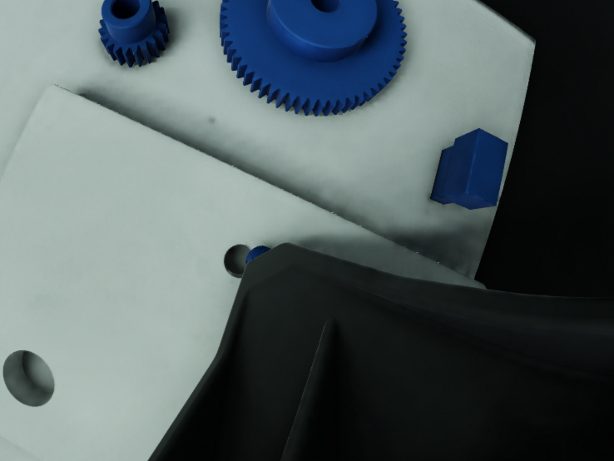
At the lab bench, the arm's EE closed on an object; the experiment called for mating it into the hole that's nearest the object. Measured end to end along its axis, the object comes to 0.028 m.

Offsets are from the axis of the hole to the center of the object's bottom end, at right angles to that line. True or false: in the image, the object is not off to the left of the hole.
True
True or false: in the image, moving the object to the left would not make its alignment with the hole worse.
True
